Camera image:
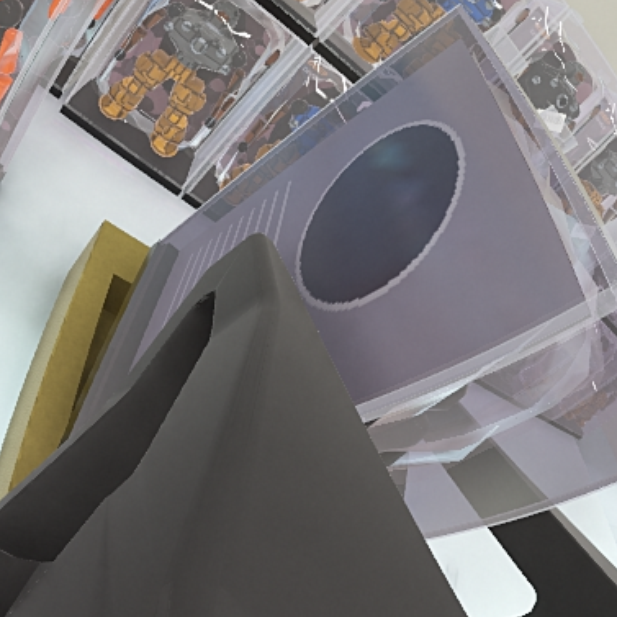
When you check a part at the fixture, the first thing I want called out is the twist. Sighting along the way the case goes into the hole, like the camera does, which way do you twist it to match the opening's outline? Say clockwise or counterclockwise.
counterclockwise
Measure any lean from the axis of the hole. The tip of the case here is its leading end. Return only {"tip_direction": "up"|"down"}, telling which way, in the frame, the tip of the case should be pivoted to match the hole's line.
{"tip_direction": "down"}
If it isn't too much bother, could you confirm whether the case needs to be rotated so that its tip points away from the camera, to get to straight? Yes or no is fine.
No
